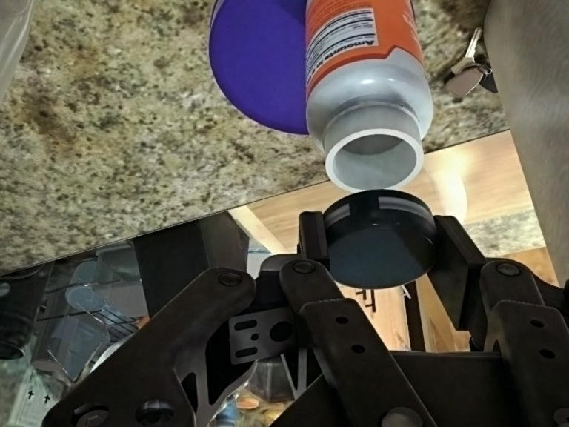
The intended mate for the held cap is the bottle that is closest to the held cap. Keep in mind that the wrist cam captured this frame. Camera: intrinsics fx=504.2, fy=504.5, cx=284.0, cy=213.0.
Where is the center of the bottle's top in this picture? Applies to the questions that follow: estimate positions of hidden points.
(374, 164)
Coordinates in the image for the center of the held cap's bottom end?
(374, 226)
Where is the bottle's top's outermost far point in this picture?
(377, 194)
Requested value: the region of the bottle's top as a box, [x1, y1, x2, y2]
[325, 128, 424, 194]
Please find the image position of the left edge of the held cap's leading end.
(317, 233)
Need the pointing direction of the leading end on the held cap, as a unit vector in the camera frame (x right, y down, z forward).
[0.01, -0.78, 0.63]
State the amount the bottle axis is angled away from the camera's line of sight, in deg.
48.5°
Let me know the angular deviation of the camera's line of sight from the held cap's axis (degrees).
53.0°
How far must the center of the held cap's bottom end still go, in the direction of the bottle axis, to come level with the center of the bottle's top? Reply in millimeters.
28 mm
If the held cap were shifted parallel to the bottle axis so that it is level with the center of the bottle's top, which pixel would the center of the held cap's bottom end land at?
(368, 163)
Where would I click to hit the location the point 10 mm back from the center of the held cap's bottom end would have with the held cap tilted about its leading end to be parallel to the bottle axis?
(376, 251)
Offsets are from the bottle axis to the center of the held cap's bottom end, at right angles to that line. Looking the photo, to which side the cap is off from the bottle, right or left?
Left
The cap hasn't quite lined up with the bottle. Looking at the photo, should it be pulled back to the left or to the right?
It should be pulled back to the right.
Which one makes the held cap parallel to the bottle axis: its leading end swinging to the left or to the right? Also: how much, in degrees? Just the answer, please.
Right, 1.4°
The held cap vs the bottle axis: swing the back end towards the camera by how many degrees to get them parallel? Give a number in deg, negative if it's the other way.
-2.4
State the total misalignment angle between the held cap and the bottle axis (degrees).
2.8°
